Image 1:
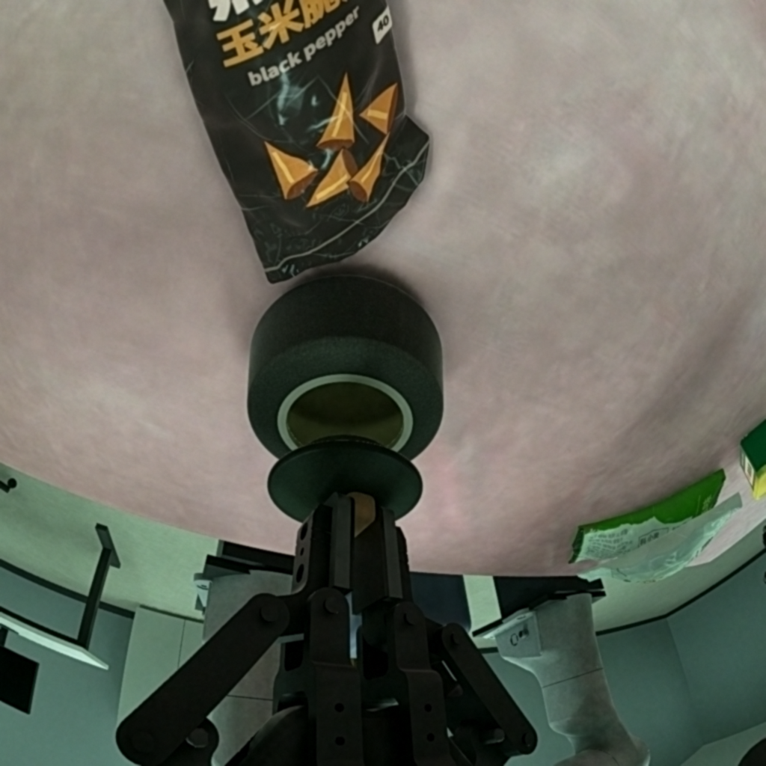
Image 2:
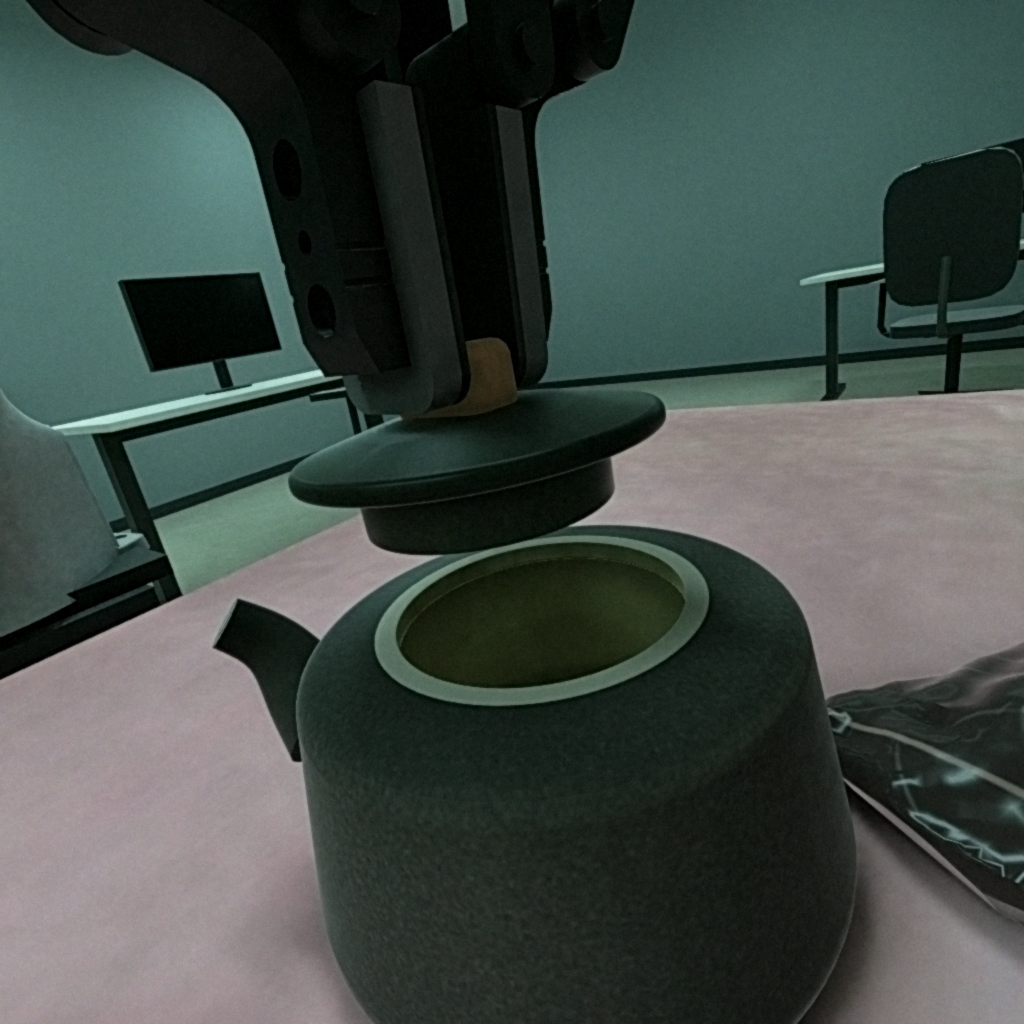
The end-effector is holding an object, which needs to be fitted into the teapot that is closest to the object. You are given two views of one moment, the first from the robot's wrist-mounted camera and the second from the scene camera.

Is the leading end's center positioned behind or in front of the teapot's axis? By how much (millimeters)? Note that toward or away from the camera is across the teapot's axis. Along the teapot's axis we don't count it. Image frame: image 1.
behind, 5 mm

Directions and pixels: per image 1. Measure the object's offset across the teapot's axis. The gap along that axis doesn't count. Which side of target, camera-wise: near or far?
Far.

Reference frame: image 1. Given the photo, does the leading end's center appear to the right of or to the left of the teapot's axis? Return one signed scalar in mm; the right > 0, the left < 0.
0

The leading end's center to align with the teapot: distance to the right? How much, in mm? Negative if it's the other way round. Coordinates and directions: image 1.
0
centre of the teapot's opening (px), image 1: (345, 427)
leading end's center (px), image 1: (345, 468)
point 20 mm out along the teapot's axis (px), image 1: (344, 464)
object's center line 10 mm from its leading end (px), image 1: (345, 488)
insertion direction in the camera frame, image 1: [-0.06, -0.64, 0.76]
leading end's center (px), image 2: (491, 505)
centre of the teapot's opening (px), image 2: (537, 598)
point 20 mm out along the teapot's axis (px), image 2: (517, 492)
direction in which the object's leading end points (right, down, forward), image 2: [0.18, 0.94, 0.30]
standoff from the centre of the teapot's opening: 18 mm
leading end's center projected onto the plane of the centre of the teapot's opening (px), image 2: (509, 599)
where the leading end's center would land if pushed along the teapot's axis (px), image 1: (345, 435)
